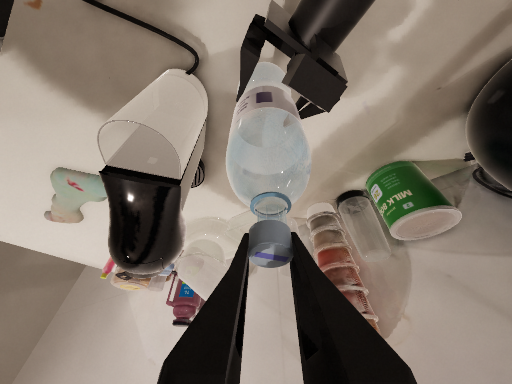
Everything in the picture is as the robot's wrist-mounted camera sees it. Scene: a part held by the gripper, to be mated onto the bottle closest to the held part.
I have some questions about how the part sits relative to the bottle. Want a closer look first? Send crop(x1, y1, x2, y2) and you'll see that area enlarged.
crop(230, 180, 330, 280)
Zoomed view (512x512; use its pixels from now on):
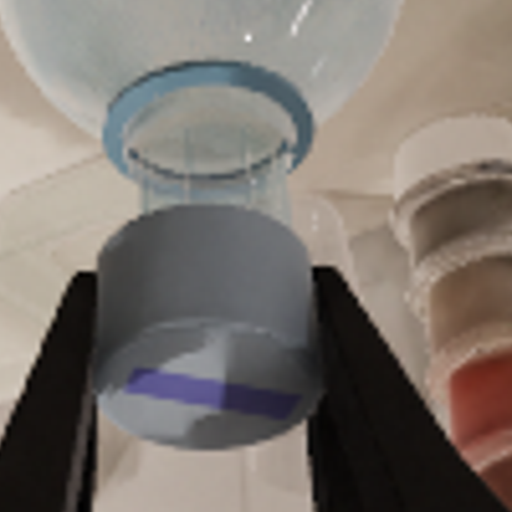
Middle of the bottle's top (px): [214, 243]
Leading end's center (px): [202, 275]
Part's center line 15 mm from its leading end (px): [206, 377]
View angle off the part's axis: 52°
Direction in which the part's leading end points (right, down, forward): [0.02, -0.64, 0.77]
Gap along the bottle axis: 8.4 mm
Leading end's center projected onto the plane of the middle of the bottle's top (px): [199, 222]
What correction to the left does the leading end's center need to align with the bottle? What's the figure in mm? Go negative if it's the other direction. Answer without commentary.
-1.8
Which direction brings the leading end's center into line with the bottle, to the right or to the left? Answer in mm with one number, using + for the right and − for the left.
+1.8
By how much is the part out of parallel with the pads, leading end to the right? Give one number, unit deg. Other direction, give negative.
0
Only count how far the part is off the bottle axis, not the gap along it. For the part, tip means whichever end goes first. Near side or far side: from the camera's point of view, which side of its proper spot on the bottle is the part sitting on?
Near side
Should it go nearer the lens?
No
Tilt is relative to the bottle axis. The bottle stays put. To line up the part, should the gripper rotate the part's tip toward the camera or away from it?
Rotate the tip 8° toward the camera.
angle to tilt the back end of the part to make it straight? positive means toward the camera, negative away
-8°
